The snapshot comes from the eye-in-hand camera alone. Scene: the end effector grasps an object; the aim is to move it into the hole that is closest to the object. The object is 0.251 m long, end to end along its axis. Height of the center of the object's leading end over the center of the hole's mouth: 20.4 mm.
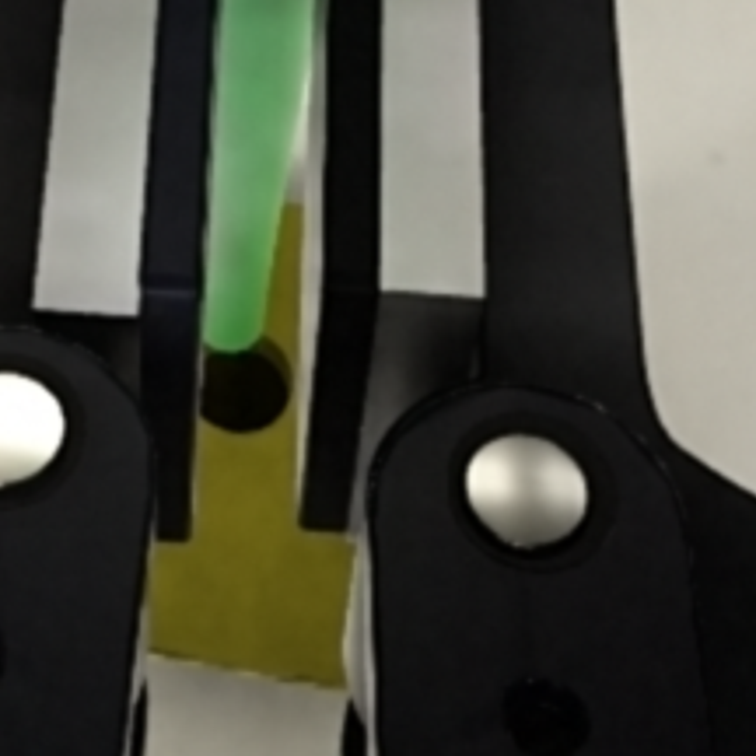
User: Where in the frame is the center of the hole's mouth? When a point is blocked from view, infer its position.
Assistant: (239, 380)
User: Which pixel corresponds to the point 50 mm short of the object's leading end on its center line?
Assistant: (239, 244)
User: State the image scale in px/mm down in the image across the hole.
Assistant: 8.3
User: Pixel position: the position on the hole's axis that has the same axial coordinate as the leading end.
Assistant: (241, 358)
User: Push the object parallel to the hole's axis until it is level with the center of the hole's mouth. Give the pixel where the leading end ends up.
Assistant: (227, 343)
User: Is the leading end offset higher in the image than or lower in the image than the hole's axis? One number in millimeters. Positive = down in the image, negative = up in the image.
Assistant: -4.6
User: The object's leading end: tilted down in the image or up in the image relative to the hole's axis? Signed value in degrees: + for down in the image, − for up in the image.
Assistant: 0
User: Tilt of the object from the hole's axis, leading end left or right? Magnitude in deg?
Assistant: Left, 1°
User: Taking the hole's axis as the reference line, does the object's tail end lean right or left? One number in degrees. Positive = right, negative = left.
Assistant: 1
